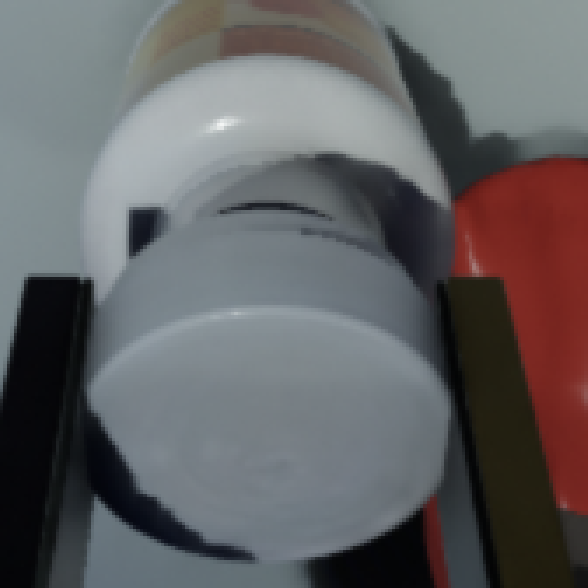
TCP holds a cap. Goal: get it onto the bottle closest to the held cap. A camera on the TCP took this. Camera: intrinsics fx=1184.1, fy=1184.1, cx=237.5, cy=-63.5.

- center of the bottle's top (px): (269, 317)
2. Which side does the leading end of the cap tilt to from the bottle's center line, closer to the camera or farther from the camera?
closer
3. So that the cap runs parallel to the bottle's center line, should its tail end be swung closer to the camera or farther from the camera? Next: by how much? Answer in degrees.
closer, 19°
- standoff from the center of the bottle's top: 16.3 mm
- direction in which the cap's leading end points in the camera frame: [-0.01, -0.50, 0.87]
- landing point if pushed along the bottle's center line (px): (261, 262)
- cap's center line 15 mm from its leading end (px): (266, 443)
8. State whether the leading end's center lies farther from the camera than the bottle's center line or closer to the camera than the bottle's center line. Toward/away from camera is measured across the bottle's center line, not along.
closer
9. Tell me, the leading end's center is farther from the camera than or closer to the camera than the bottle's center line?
closer
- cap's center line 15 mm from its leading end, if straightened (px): (263, 404)
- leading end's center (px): (262, 328)
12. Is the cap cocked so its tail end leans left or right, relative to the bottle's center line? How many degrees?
right, 1°
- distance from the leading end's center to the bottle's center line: 7.7 mm
